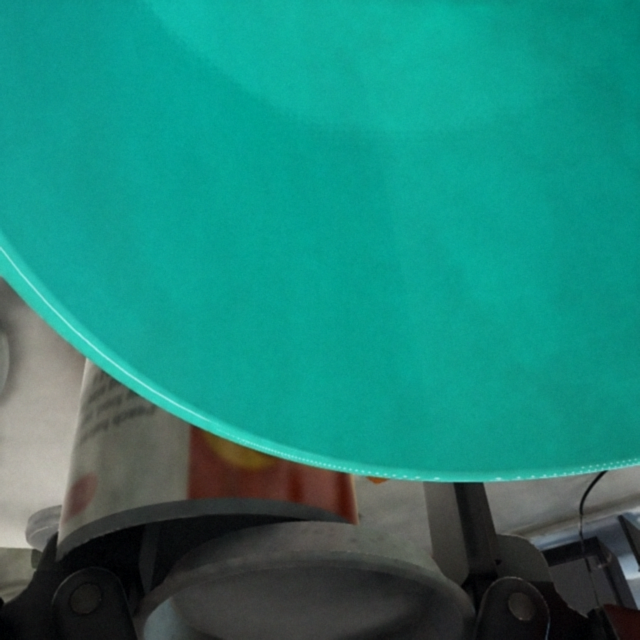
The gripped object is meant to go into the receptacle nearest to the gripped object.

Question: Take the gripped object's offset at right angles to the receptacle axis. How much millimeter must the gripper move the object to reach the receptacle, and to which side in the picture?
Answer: 18.4 mm to the left
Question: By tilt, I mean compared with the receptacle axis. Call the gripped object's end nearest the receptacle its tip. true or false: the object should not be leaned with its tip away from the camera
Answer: true
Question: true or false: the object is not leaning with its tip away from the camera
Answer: false
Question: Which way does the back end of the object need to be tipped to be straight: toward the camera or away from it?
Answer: The back end needs to be tipped away from the camera.
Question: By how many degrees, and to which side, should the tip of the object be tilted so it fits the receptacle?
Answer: 4° to the left
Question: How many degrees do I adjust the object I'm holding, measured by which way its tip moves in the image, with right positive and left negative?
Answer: -4°
